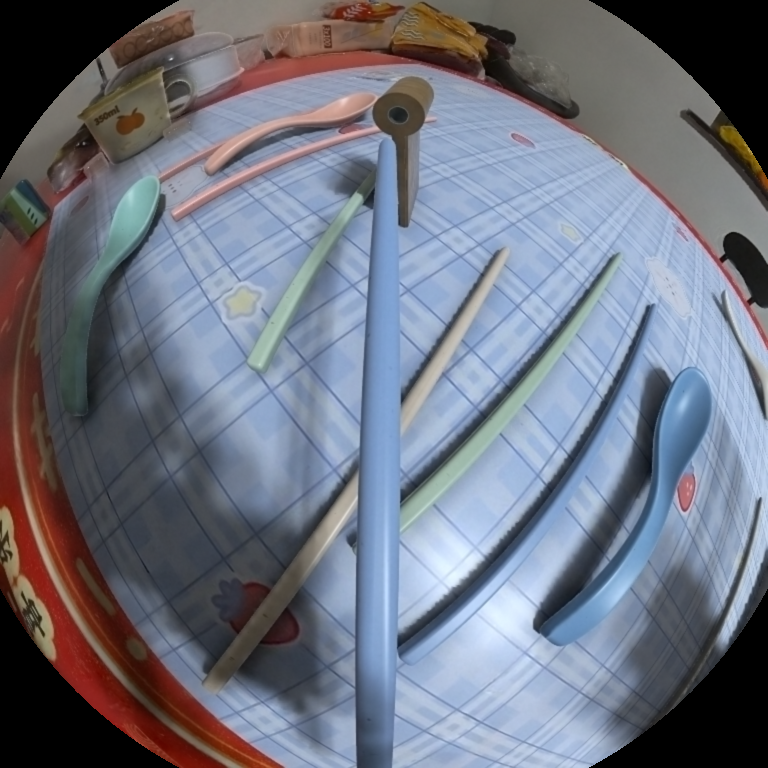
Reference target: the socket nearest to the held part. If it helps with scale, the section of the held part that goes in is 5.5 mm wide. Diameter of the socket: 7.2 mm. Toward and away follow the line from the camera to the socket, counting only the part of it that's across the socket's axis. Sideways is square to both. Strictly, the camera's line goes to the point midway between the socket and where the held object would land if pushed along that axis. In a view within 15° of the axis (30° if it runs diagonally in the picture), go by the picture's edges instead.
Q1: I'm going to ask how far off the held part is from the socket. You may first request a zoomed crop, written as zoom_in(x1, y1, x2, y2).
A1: zoom_in(330, 90, 440, 200)
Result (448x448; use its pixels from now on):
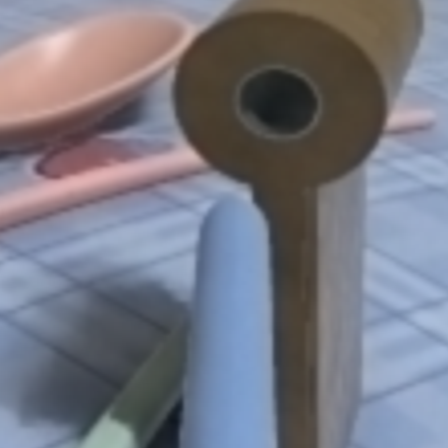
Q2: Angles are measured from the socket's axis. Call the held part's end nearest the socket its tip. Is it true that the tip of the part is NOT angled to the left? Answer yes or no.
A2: no
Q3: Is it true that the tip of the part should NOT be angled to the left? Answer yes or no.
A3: yes
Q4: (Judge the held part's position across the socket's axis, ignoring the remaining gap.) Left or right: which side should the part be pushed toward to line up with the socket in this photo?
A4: left
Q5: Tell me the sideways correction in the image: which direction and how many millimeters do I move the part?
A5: Left, 1.6 mm
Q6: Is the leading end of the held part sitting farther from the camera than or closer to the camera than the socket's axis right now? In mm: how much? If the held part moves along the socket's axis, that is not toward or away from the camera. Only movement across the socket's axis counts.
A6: farther, 1.7 mm
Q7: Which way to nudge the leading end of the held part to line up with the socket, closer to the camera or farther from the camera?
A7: closer
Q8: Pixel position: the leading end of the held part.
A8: (234, 205)
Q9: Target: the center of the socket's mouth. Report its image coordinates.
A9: (277, 103)
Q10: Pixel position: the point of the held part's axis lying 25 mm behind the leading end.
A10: (230, 357)
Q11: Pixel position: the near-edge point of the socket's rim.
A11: (296, 74)
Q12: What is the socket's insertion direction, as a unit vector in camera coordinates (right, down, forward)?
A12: [0.21, -0.91, 0.35]
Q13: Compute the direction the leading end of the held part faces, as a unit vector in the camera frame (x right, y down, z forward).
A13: [0.02, -0.95, 0.32]
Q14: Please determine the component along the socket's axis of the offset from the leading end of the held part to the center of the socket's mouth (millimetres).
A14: 22.9 mm
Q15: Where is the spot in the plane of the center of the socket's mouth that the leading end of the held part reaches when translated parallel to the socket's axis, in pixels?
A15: (284, 124)
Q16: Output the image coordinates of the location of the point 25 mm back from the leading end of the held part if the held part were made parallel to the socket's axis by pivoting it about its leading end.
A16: (156, 342)
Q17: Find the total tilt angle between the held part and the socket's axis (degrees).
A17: 11.0°
